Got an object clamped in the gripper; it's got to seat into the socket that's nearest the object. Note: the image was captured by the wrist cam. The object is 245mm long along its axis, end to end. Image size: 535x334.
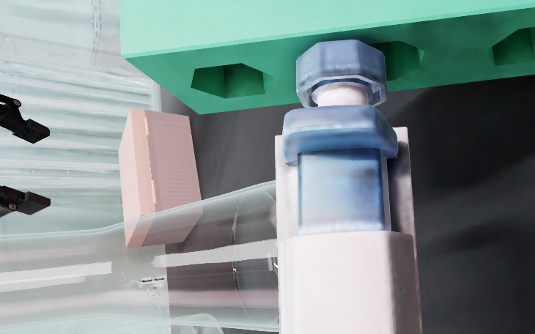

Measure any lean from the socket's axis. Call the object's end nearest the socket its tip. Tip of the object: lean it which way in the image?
Left
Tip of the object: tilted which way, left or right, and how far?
3° to the right
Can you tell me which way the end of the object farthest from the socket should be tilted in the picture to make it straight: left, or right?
Right
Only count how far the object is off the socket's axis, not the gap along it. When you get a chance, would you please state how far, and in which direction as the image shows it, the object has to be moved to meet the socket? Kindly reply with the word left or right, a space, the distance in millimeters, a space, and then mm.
right 7.8 mm
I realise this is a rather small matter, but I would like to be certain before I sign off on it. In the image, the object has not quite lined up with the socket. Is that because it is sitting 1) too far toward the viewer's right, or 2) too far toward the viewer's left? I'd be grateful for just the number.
2
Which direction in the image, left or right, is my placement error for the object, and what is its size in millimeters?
Left, 7.8 mm
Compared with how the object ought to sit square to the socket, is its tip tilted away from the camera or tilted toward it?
Away from the camera
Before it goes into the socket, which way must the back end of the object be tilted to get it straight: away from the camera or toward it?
The back end must be tilted 4° away from the camera.
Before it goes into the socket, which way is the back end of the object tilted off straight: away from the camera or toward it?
The back end is tilted 4° toward the camera.
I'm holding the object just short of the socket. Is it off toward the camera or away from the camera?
It's off toward the camera.
